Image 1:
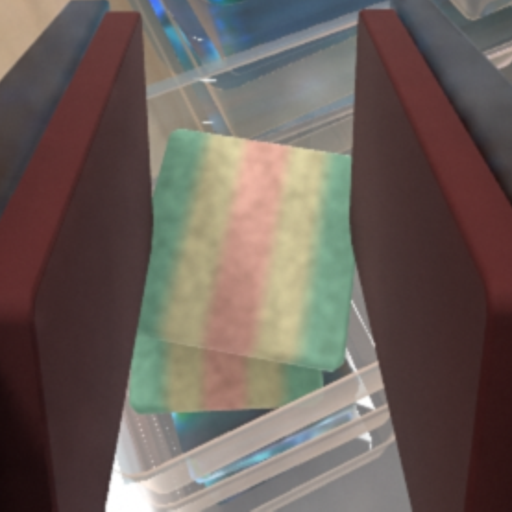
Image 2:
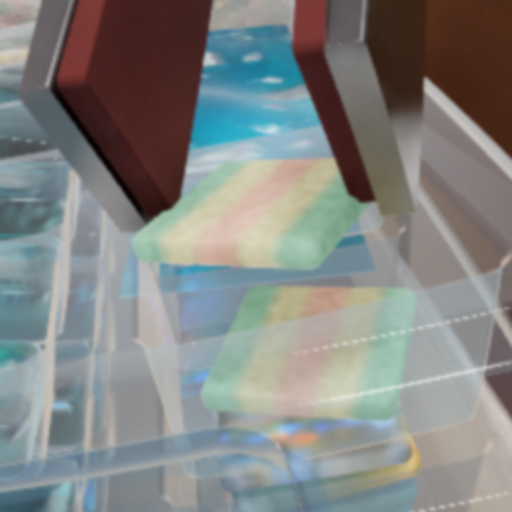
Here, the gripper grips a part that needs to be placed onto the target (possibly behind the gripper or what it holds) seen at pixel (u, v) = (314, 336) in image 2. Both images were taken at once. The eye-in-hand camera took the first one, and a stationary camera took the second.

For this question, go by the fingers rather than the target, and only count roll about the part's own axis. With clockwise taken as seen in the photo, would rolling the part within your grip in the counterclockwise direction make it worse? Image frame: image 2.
No

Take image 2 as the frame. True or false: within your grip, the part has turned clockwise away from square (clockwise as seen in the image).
True

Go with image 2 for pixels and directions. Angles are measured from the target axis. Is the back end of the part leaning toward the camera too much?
No

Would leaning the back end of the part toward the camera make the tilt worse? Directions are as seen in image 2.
No

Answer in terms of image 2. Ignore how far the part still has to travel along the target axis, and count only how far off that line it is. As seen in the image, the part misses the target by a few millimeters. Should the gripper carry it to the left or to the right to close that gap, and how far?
To the right, 4 mm

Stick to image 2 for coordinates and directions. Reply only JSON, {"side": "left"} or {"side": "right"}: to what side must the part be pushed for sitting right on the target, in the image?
{"side": "right"}

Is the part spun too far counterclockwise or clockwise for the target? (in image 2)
Clockwise

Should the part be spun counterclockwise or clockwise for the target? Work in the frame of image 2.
Counterclockwise

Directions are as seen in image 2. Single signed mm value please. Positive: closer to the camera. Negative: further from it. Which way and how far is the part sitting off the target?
-1

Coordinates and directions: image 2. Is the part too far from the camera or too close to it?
Too far from the camera, by 1 mm.

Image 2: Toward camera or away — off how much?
1 mm away from the camera.

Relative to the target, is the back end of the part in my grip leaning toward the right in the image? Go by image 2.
No
